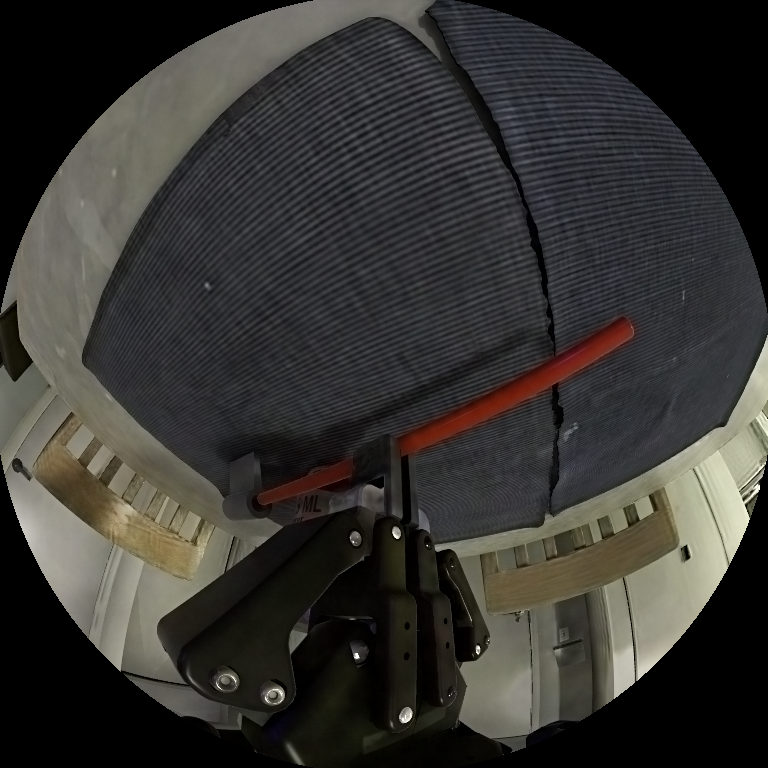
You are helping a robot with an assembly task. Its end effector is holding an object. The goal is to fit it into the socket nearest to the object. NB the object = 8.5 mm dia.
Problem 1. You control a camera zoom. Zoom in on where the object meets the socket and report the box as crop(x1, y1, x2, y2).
crop(220, 440, 320, 540)
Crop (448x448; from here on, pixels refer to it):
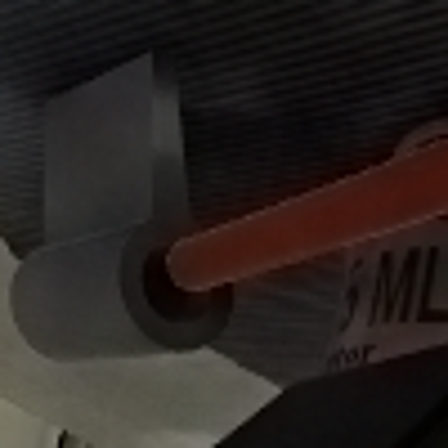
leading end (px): (189, 266)
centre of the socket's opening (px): (177, 283)
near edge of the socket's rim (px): (143, 290)
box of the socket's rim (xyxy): [141, 241, 212, 324]
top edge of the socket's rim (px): (166, 241)
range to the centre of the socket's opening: 21.1 cm
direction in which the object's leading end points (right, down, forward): [-0.78, 0.46, 0.43]
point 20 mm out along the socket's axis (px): (244, 269)
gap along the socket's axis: 7.7 mm
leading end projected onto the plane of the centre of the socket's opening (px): (165, 271)
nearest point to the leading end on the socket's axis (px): (201, 278)

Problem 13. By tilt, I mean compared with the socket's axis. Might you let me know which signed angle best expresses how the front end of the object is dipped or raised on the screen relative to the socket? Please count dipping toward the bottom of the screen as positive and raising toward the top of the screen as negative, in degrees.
+3°

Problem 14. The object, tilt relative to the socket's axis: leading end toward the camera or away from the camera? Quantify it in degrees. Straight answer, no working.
away, 3 degrees

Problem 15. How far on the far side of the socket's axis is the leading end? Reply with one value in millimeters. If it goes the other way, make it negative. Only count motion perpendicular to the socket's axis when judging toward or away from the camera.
-1.8
